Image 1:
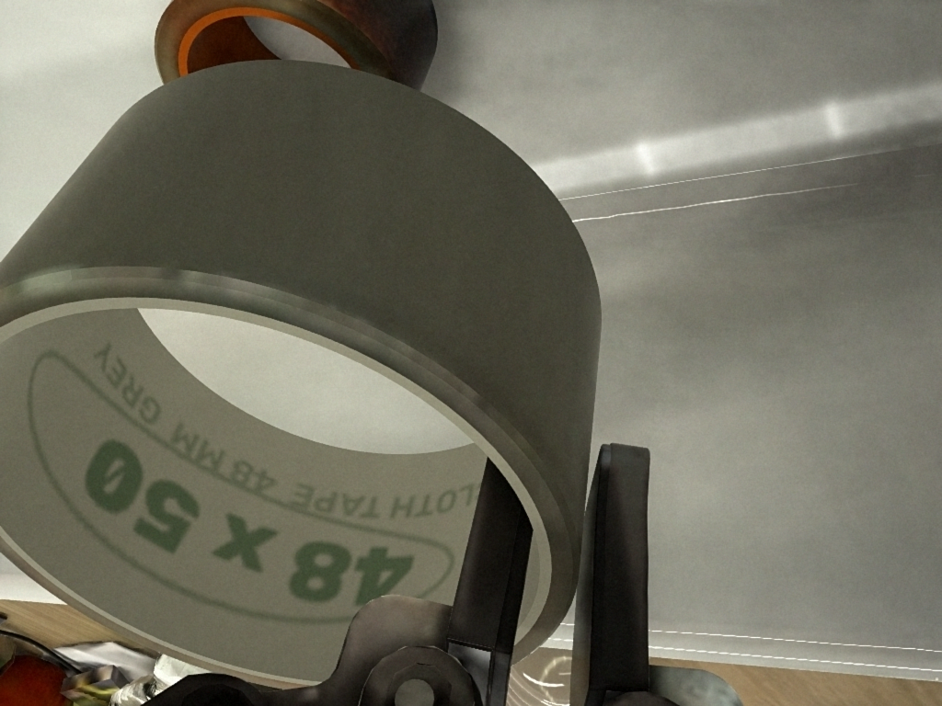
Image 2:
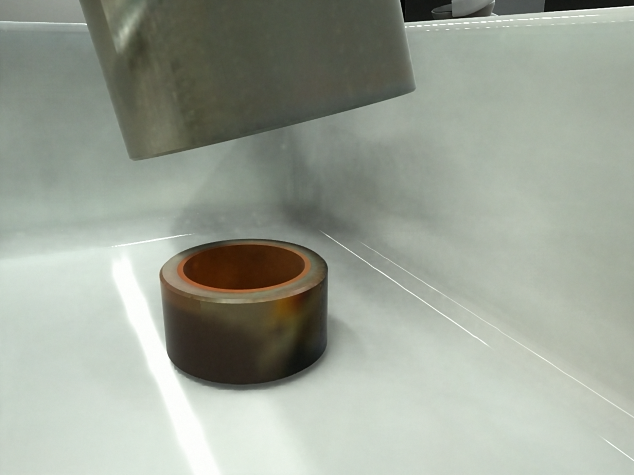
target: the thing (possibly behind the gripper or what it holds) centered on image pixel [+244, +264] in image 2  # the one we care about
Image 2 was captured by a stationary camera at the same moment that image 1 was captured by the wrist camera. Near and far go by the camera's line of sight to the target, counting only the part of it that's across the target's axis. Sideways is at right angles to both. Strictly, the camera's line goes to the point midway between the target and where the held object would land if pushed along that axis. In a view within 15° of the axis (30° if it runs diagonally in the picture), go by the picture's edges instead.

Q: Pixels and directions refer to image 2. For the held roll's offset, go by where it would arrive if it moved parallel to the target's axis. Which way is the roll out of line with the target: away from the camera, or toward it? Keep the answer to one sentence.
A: It is out of line away from the camera.
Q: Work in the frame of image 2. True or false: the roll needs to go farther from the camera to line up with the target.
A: False
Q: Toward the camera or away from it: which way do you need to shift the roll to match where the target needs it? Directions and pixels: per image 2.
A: Toward
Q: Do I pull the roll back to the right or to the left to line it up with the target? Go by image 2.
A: left
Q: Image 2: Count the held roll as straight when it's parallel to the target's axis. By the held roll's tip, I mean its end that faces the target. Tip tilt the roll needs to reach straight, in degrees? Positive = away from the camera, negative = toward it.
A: +6°
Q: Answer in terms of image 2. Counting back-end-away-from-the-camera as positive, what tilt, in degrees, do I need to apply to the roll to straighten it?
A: -6 degrees
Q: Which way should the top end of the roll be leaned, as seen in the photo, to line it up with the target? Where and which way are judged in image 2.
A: Right
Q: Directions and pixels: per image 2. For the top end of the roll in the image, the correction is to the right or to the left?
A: right
